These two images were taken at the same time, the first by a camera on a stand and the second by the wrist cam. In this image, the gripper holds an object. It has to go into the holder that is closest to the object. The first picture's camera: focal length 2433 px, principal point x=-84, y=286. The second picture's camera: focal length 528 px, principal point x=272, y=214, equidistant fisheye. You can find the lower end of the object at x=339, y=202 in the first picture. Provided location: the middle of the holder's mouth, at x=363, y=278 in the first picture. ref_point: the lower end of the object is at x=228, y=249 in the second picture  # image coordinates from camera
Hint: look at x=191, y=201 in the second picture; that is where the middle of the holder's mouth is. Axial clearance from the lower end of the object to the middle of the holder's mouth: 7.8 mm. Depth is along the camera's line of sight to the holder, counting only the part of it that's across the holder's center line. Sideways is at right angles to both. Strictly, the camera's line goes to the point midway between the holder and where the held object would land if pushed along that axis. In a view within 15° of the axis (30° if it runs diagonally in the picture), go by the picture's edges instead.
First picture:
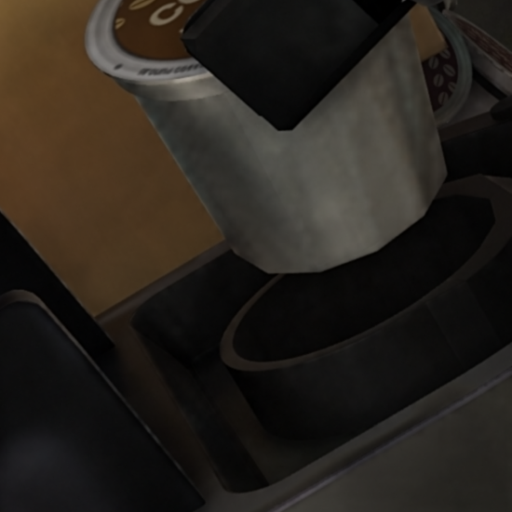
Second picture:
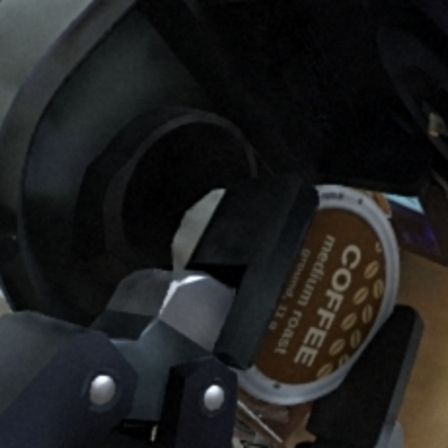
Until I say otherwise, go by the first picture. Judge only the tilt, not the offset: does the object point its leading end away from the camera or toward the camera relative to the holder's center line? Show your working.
If it were straight, the object would be seen about 72° from end-on
It's seen about 58° from end-on
Its tail end leans 72 - 58 = 14° toward the camera, so its leading end points away from the camera
So: away
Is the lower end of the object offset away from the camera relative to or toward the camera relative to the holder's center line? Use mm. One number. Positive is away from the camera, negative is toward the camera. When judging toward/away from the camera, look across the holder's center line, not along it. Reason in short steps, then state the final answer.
The first picture: leading end at x=339, y=202, holder at x=363, y=278
The second picture: leading end at x=228, y=249, holder at x=191, y=201
Let g be the gap along the axis, d the offset away from the first picture's camera, and s the offset to the right in the first picture
s ≈ 2.7 mm
In the first picture it looks 12.5 mm out along the axis: 0.94 g + 0.33 d = 12.5
In the second picture it looks 15.6 mm out along the axis: 0.66 g + 0.71 d - 0.25 s = 15.6
Solving: g = 7.8 mm, d = 15.7 mm
So: +15.7
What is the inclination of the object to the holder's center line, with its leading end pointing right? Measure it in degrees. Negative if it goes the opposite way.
-4
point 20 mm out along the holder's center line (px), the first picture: x=302, y=171
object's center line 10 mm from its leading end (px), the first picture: x=317, y=153
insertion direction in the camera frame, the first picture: [0.51, 0.82, 0.25]
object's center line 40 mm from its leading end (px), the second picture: x=308, y=293
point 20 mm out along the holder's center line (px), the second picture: x=237, y=224
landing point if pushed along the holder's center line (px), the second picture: x=211, y=240
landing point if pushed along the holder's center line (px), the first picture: x=362, y=242
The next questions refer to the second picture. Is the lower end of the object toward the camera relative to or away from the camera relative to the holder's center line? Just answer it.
away
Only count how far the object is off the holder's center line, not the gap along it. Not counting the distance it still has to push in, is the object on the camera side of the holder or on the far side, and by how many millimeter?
On the far side, 14.2 mm.
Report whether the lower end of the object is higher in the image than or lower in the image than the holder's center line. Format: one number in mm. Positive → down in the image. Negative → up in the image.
+7.3
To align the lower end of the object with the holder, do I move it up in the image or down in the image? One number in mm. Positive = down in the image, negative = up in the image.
-7.3
